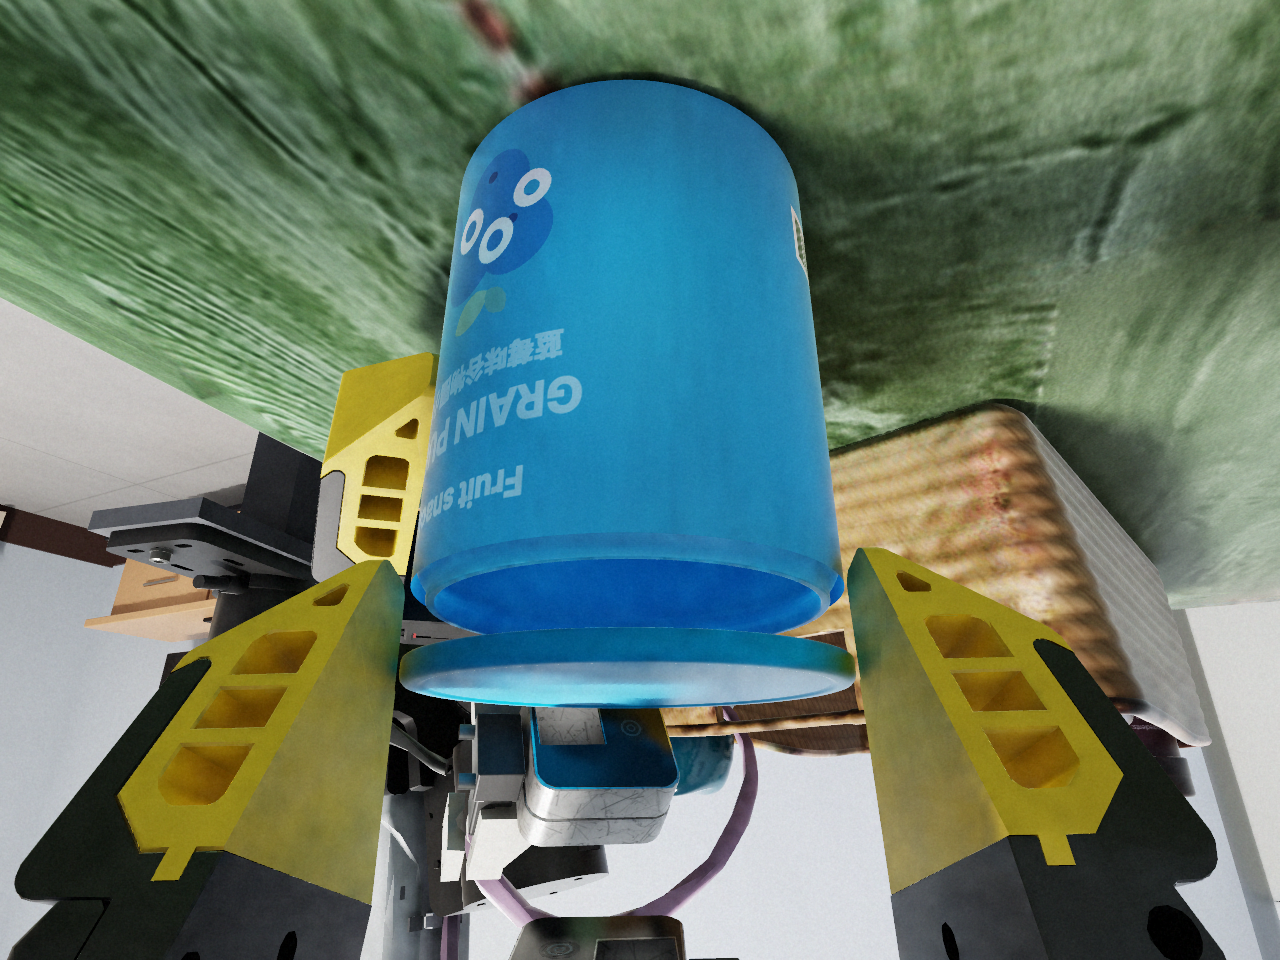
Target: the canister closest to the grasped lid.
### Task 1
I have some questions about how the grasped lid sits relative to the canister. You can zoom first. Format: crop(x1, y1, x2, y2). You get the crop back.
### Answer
crop(300, 270, 990, 960)
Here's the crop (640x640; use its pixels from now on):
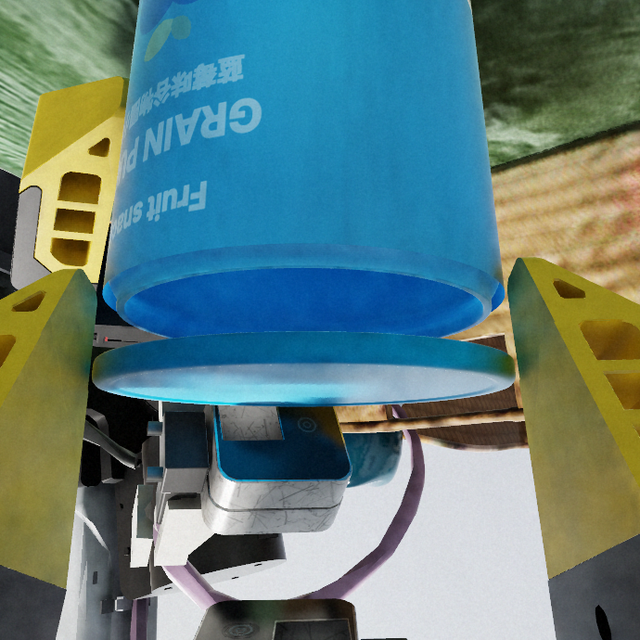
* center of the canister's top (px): (304, 319)
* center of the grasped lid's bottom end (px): (304, 367)
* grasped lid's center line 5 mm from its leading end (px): (304, 388)
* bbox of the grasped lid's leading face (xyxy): [95, 330, 513, 388]
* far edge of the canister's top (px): (304, 352)
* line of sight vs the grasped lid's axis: 82.5°
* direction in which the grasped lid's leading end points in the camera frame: [0.00, -0.93, 0.38]
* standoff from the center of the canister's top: 11 mm
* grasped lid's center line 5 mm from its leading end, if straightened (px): (304, 388)
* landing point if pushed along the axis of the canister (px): (305, 325)
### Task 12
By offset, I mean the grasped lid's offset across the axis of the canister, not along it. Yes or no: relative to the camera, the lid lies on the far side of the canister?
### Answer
Yes
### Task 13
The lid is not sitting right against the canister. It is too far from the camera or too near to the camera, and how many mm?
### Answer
Too far from the camera, by 7 mm.
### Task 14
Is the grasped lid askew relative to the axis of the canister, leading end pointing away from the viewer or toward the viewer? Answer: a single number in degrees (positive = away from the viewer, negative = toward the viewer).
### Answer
-1.2
